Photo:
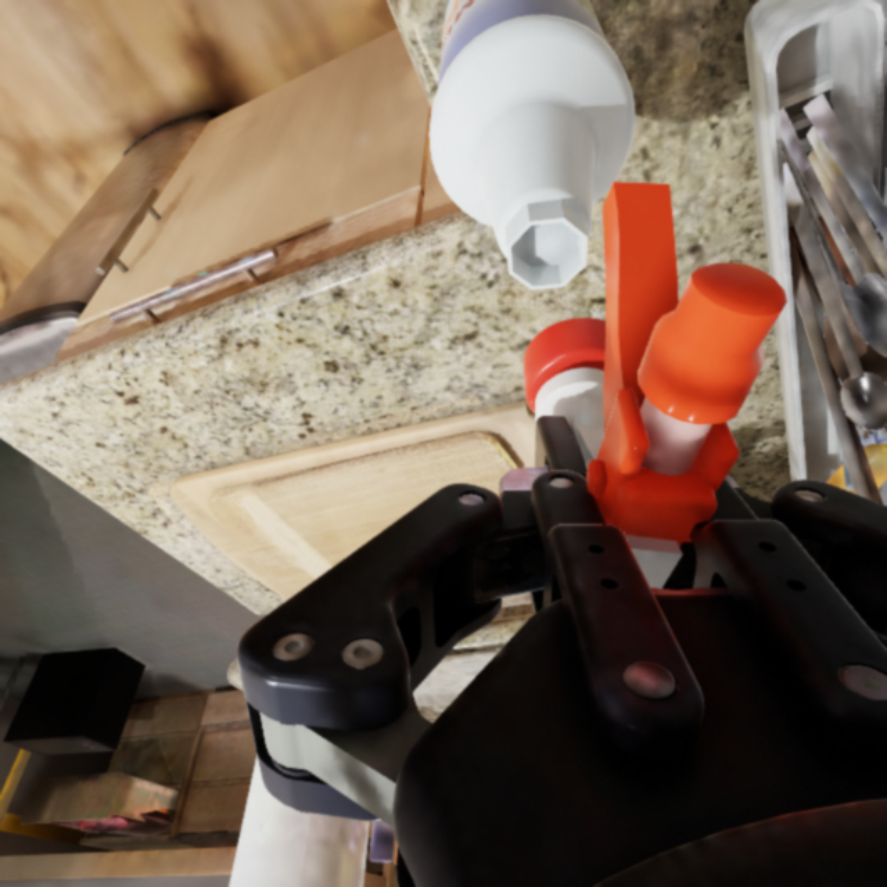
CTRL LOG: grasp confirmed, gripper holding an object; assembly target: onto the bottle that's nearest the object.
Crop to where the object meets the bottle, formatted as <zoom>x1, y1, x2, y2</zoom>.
<zoom>340, 110, 760, 530</zoom>
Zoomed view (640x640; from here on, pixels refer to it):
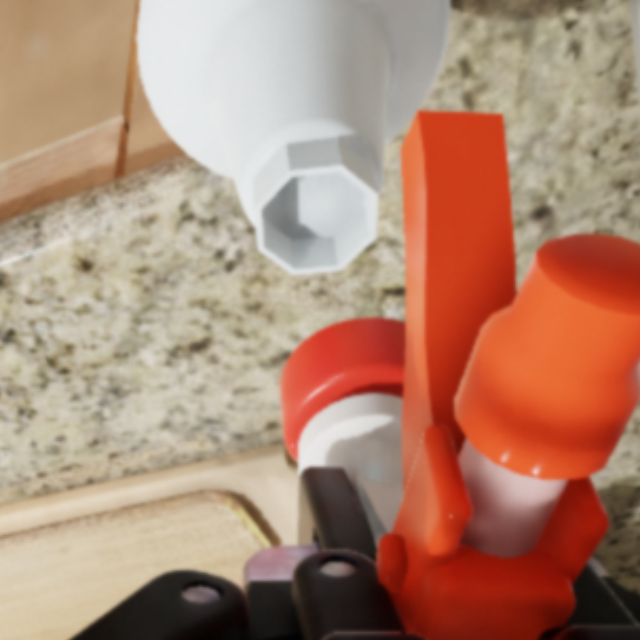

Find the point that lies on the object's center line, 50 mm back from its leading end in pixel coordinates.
[393, 579]

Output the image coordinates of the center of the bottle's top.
[316, 222]

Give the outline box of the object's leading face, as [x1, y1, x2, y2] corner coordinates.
[279, 317, 443, 440]

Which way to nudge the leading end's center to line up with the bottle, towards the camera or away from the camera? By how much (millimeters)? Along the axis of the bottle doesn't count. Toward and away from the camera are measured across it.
towards, 17.4 mm

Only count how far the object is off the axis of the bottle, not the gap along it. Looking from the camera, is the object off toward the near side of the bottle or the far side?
Far side

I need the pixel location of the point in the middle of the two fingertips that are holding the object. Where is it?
[378, 516]

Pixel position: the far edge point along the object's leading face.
[369, 438]

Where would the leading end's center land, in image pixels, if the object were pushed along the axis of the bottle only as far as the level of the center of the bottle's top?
[344, 284]

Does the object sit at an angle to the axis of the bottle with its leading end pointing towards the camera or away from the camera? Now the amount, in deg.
away, 0.6°

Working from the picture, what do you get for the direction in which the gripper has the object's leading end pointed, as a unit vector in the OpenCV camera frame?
[0.03, -0.75, 0.66]

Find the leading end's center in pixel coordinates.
[361, 382]

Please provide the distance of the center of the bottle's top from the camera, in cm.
21.4 cm
